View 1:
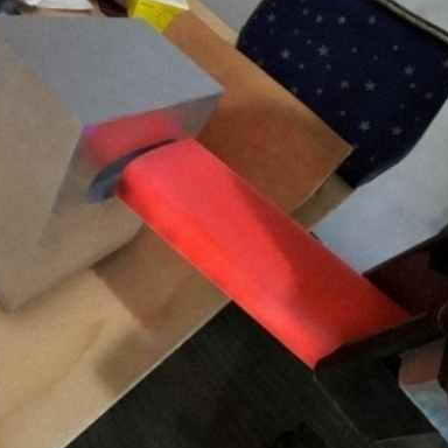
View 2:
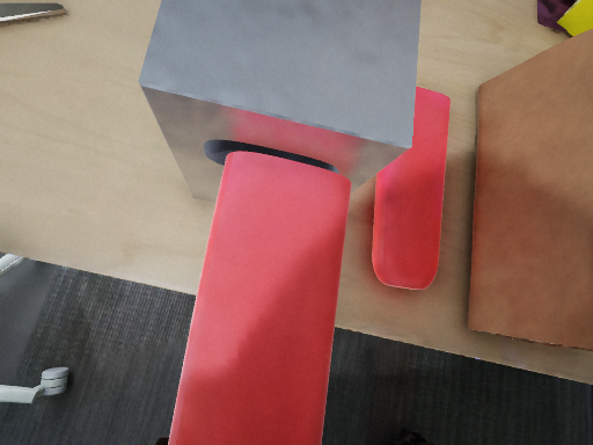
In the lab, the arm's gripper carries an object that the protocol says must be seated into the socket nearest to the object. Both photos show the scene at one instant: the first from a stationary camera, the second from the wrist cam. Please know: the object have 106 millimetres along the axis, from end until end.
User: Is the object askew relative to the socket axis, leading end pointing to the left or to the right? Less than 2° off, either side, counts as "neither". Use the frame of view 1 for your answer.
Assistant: Left
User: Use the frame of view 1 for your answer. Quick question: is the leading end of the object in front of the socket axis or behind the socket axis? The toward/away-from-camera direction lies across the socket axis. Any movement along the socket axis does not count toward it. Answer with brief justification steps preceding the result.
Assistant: View 1: leading end at (159, 165), socket at (137, 169)
View 2: leading end at (289, 175), socket at (272, 164)
Let g be the gap along the axis, d the offset away from view 1's camera, and s the offset to the right in view 1
s ≈ 6.5 mm
In view 1 it looks 4.6 mm out along the axis: 0.94 g + 0.35 d - 0.01 s = 4.6
In view 2 it looks 6.2 mm across the axis (right is positive): 0.71 d + 0.7 s = 6.2
Solving: g = 4.1 mm, d = 2.3 mm
Answer: Behind
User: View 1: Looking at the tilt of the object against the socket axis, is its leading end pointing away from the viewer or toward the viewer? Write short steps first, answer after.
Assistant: If it were straight, the object would be seen about 71° from end-on
It's seen about 66° from end-on
Its tail end leans 71 - 66 = 5° toward the viewer, so its leading end points away from the viewer
Answer: Away
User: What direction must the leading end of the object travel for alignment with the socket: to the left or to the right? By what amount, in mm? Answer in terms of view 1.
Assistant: 6.5 mm left
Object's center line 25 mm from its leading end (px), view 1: (209, 208)
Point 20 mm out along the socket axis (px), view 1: (174, 207)
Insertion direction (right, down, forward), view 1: [-0.69, -0.67, 0.28]
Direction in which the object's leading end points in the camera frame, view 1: [-0.73, -0.58, 0.36]
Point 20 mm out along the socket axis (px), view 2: (263, 219)
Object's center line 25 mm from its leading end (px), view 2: (278, 246)
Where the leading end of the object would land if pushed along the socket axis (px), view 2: (291, 164)
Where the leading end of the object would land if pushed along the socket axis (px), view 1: (151, 158)
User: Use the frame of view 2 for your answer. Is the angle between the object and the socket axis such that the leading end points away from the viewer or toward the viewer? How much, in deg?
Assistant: 7° away
